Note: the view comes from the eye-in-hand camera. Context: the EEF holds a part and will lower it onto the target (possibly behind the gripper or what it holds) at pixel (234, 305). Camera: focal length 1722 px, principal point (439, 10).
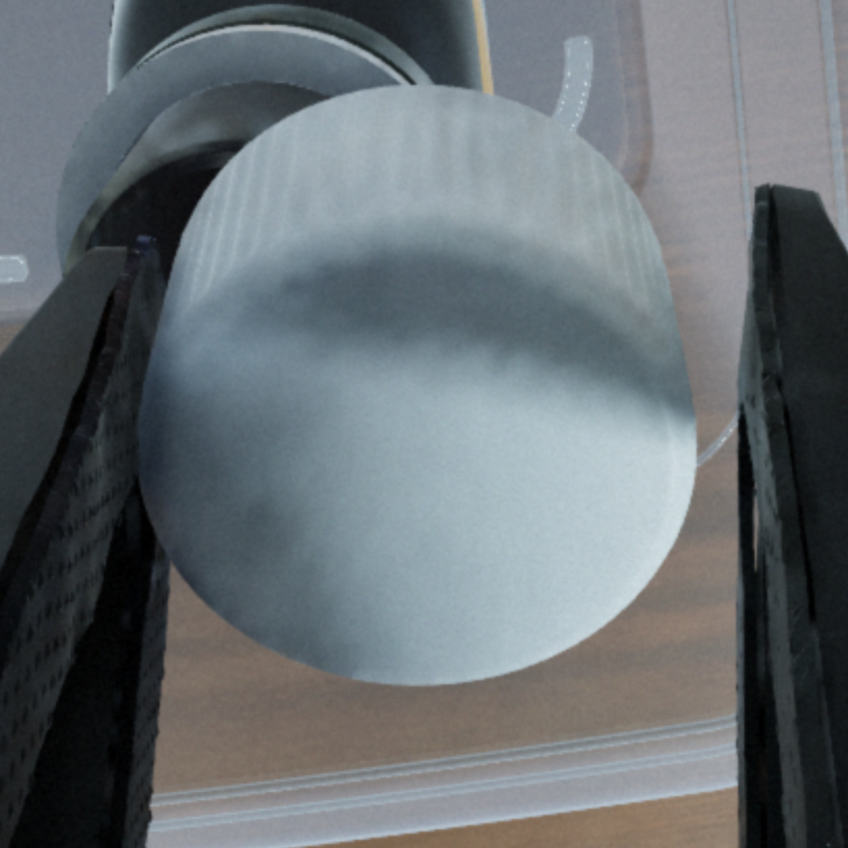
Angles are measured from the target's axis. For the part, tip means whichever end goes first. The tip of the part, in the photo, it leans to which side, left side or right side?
left
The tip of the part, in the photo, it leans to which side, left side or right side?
left
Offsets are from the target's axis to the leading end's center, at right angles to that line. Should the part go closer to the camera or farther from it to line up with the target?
Farther
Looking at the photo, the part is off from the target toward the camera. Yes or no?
Yes
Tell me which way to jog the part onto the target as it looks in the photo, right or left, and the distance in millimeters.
Left, 11 millimeters
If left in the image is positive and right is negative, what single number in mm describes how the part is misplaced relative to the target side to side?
-11 mm
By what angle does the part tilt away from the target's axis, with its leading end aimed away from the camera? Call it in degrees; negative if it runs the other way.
-12
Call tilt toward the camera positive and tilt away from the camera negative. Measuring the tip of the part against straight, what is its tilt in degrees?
+12°
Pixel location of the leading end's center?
(419, 308)
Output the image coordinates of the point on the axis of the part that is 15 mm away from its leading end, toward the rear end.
(416, 461)
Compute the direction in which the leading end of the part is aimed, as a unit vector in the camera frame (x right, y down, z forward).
[0.00, -0.38, 0.93]
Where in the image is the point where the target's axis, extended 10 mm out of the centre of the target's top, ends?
(211, 364)
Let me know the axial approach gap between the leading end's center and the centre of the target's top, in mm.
4 mm
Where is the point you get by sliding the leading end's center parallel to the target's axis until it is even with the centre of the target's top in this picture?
(421, 286)
